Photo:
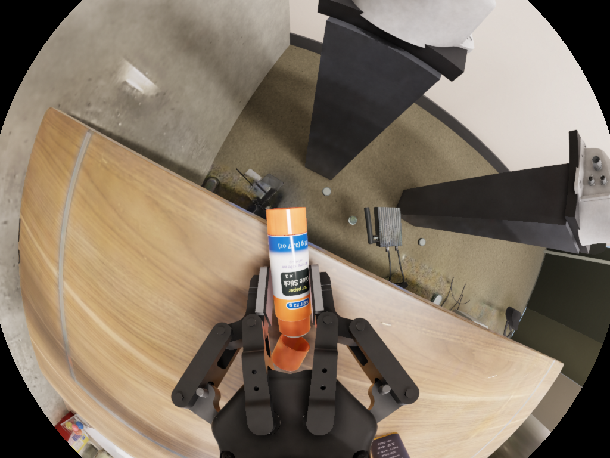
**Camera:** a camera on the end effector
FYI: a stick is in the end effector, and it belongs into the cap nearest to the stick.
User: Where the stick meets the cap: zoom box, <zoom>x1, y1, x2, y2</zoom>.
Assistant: <zoom>230, 200, 430, 400</zoom>
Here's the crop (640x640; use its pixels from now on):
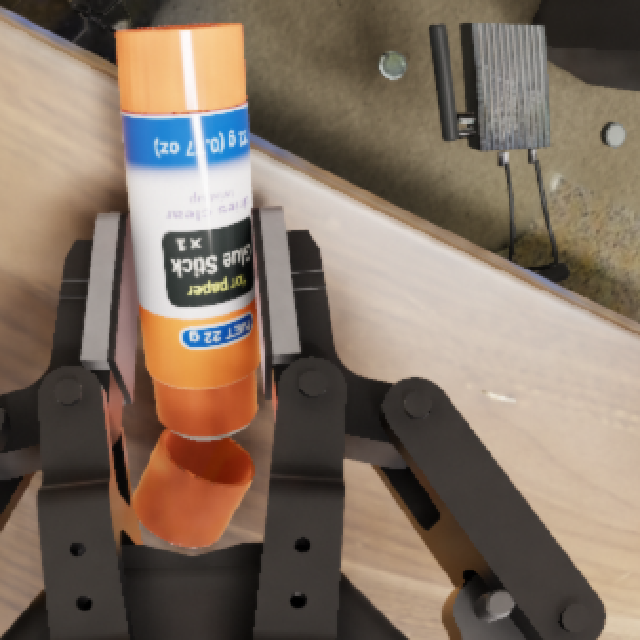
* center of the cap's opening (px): (208, 453)
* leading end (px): (208, 416)
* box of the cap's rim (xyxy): [164, 426, 251, 483]
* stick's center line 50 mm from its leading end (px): (192, 230)
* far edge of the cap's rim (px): (217, 433)
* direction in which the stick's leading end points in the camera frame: [0.05, 0.99, 0.13]
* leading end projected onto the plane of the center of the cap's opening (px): (186, 462)
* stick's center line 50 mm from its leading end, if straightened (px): (288, 242)
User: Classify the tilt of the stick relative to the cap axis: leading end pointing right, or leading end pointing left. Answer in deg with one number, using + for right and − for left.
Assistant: +24
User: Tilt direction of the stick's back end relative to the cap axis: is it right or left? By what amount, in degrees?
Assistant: left, 24°
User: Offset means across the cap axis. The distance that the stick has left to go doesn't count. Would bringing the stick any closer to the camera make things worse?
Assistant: Yes
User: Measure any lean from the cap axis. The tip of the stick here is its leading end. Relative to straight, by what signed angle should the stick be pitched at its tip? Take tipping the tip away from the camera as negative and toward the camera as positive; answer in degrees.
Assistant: +9°
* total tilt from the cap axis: 26°
